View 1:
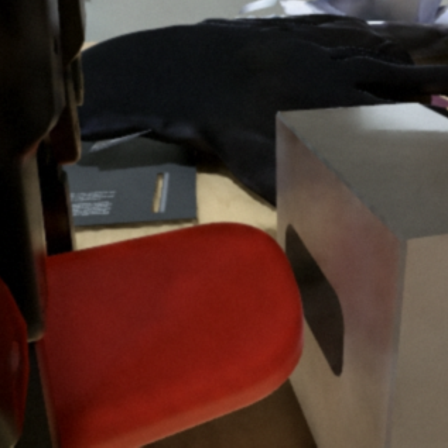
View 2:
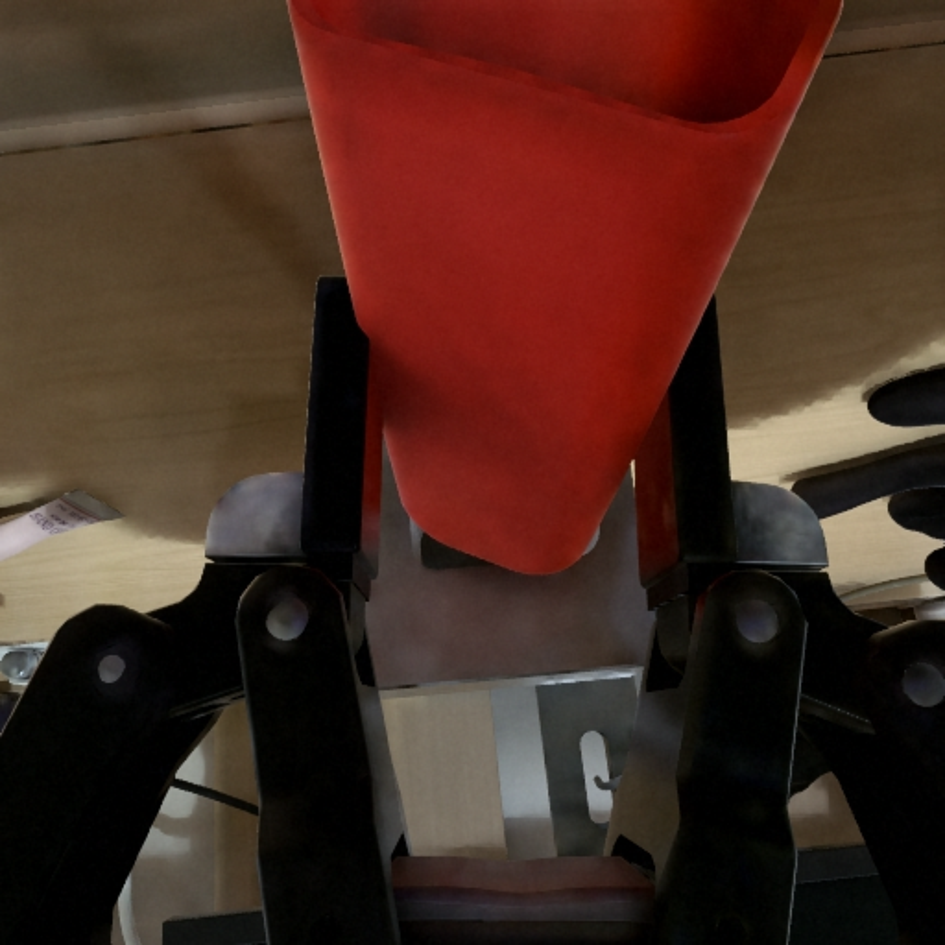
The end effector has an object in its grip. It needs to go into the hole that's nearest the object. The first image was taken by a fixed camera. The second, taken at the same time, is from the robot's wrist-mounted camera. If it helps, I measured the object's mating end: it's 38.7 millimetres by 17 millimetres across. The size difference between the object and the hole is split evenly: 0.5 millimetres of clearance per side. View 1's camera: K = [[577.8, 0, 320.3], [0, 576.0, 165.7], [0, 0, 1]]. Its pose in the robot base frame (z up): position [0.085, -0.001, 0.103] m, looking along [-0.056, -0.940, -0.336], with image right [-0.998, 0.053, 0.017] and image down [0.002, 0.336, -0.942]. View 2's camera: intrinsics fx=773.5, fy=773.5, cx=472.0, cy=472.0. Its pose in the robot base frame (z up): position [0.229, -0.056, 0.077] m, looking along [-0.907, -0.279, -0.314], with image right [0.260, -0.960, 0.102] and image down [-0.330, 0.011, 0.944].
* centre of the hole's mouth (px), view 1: (309, 291)
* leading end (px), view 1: (295, 288)
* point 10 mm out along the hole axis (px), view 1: (263, 299)
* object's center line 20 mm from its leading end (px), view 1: (197, 316)
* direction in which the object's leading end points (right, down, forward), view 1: [0.95, -0.23, 0.22]
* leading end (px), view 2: (495, 531)
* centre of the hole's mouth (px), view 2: (505, 520)
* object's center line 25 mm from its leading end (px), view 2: (501, 474)
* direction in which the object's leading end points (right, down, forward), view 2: [-0.01, 0.47, 0.88]
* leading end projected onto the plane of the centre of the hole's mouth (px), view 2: (495, 535)
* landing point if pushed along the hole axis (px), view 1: (313, 285)
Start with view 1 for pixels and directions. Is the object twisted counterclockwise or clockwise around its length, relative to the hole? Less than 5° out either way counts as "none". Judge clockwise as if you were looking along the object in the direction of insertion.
clockwise
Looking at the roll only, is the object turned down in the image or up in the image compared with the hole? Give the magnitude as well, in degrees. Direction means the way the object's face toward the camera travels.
27° down
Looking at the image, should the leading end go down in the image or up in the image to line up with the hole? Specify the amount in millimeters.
1.1 mm down
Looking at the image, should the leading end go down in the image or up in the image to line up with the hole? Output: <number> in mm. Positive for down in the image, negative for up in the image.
1.1
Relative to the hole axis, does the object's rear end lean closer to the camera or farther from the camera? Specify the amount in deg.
7° farther
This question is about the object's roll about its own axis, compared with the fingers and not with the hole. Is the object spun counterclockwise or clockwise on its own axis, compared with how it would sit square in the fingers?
clockwise
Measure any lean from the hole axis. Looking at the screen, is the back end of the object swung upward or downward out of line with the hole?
downward
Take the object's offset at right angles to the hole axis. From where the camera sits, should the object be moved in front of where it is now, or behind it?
behind
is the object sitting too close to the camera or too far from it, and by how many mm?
too close to the camera, 3.8 mm
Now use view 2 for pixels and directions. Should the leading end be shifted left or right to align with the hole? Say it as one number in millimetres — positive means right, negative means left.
2.2
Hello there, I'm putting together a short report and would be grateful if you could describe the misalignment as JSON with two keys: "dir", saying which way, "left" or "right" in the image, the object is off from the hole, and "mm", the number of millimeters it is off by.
{"dir": "left", "mm": 2.2}
